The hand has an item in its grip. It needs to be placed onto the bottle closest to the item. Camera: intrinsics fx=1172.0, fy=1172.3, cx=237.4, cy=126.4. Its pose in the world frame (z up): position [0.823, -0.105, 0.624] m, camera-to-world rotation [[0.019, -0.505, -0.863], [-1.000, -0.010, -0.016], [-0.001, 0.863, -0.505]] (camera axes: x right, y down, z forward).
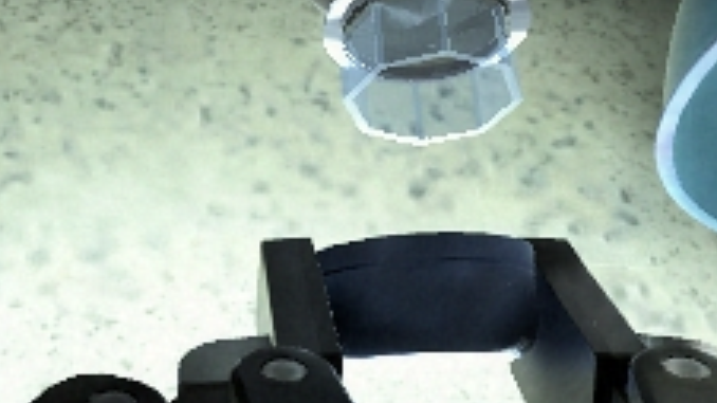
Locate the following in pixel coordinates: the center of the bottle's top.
x=433, y=101
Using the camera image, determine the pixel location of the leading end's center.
x=416, y=254
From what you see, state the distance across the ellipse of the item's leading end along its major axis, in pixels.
228 px
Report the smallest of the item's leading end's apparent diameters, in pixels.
42 px
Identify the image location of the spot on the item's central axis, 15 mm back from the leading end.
x=424, y=362
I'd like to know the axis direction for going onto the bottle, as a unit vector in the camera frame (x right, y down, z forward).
[0.00, -0.86, 0.50]
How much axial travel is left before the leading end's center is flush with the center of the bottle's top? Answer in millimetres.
24 mm
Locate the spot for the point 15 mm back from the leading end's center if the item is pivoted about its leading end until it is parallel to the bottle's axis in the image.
x=424, y=356
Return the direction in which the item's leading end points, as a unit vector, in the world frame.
[0.23, 0.04, -0.97]
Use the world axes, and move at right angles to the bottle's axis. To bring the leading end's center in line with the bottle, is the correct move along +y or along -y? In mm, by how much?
-y, 4 mm
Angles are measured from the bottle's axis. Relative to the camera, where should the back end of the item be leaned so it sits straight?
Toward the camera
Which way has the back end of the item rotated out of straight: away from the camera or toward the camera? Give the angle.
Away from the camera, 13°
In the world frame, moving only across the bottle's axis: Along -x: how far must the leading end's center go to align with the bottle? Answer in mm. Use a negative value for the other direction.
-3
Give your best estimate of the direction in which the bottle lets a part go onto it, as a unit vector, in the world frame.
[0.00, 0.00, -1.00]
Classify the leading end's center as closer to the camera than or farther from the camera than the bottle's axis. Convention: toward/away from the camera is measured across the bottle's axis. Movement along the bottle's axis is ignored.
Farther
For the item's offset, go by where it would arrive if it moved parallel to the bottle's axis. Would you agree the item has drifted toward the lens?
No
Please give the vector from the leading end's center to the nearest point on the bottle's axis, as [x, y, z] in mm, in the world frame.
[2.6, -3.9, 0.0]
